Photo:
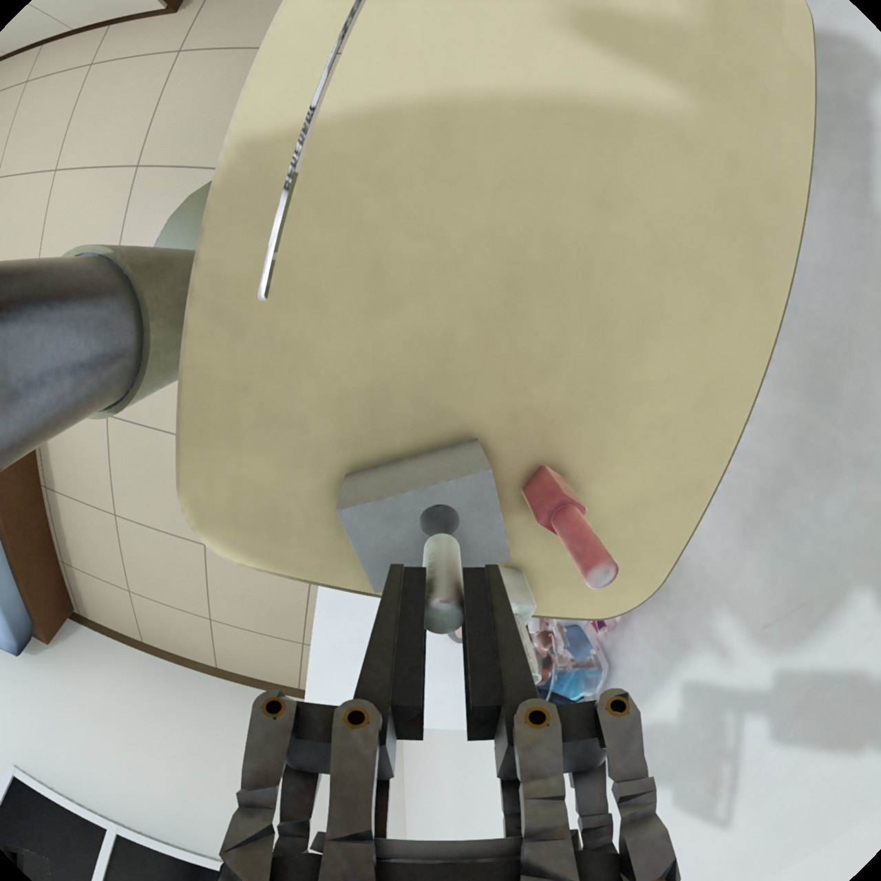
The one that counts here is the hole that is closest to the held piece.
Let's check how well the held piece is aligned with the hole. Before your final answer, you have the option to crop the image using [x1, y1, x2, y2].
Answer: [330, 450, 550, 670]
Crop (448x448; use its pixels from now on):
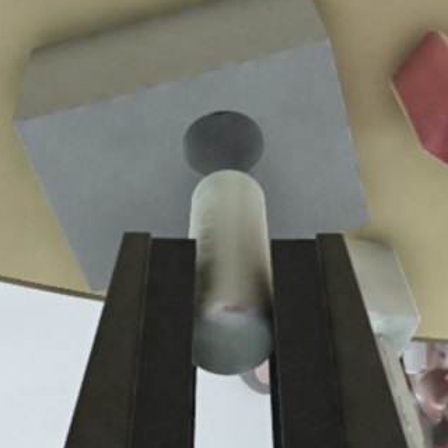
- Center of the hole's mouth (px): (223, 145)
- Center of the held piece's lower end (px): (228, 199)
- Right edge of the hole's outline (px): (264, 139)
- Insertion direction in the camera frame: [-0.08, -0.37, 0.93]
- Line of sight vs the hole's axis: 33°
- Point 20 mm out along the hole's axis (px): (231, 197)
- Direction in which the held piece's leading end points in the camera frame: [-0.02, -0.24, 0.97]
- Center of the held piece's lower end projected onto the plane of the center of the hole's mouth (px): (221, 148)
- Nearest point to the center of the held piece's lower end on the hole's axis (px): (231, 196)
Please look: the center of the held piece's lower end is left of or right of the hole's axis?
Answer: Left
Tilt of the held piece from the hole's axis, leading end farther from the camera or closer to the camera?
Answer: Farther
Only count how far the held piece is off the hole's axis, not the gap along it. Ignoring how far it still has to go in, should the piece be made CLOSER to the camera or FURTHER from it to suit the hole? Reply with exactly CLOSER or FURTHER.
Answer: CLOSER
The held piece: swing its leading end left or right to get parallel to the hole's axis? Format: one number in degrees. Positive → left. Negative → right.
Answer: 3
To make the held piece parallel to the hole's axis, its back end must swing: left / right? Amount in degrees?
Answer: Right, 3°
